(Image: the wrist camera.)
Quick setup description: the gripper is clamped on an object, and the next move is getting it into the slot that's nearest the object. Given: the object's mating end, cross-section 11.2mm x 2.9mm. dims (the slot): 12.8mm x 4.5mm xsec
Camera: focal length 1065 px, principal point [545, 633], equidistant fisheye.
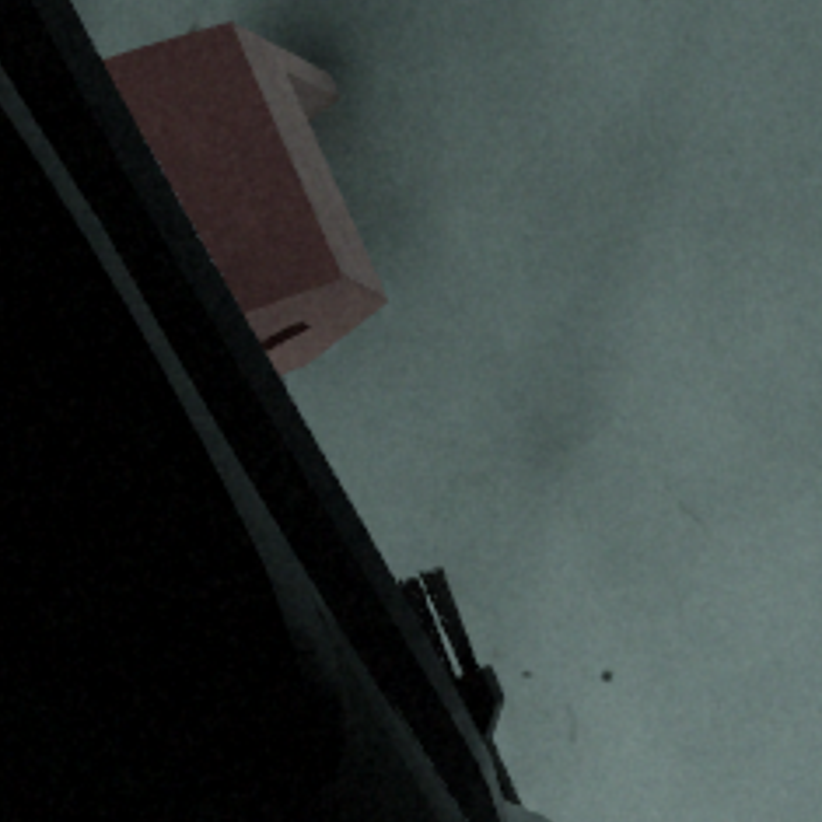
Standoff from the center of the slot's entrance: 28.4 mm
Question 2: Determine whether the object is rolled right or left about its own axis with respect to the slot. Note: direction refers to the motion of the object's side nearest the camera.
Left
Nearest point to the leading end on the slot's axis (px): [360, 594]
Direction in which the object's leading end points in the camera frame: [-0.39, -0.92, 0.01]
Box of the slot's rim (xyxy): [197, 321, 313, 380]
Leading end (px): [395, 581]
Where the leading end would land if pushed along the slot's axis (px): [295, 356]
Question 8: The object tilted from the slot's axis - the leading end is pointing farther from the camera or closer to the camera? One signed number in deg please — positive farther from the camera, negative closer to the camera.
5
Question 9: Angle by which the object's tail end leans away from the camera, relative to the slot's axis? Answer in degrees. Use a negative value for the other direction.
-5
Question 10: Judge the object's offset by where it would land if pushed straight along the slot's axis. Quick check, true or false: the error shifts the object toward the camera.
False
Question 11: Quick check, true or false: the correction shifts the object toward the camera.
True
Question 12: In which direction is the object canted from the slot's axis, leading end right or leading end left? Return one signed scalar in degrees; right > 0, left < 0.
2
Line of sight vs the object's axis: 84°
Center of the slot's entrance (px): [254, 351]
